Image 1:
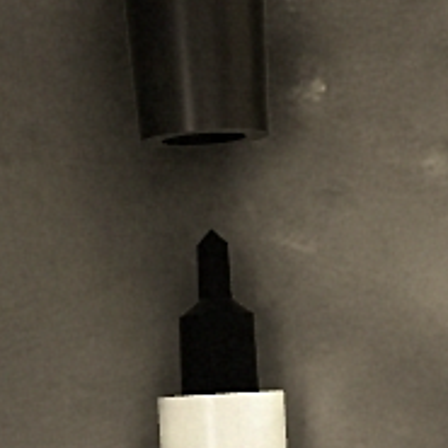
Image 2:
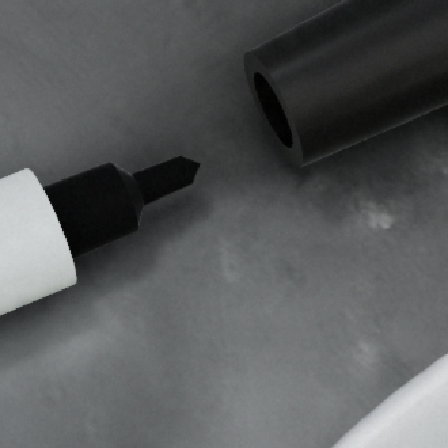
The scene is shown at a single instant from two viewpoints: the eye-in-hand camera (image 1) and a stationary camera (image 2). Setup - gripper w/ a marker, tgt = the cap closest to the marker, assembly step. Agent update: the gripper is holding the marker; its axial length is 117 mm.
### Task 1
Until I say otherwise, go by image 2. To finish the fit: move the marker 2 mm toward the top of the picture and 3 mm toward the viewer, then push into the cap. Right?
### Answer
No. Swing the marker's tail end 3 deg toward the bottom of the picture and 2 deg away from the viewer, pivoting on its leading end. Then make that move, and guide it straight in.
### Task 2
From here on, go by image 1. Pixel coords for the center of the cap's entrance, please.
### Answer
(204, 138)
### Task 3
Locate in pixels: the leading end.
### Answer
(211, 228)
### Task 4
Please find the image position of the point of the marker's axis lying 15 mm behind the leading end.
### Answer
(218, 346)
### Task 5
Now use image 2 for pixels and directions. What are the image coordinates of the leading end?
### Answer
(200, 163)
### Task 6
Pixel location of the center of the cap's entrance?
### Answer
(273, 110)
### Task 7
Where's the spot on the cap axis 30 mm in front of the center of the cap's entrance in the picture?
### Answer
(61, 211)
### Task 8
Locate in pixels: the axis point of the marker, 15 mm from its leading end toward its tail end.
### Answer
(93, 208)
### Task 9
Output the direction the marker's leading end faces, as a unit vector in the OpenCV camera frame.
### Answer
[0.90, -0.39, 0.17]
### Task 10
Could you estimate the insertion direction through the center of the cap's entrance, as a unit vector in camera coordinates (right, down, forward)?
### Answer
[0.89, -0.44, 0.12]
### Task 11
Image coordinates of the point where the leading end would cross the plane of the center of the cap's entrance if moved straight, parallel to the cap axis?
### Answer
(275, 127)
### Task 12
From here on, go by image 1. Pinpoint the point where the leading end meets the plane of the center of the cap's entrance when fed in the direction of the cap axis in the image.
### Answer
(205, 143)
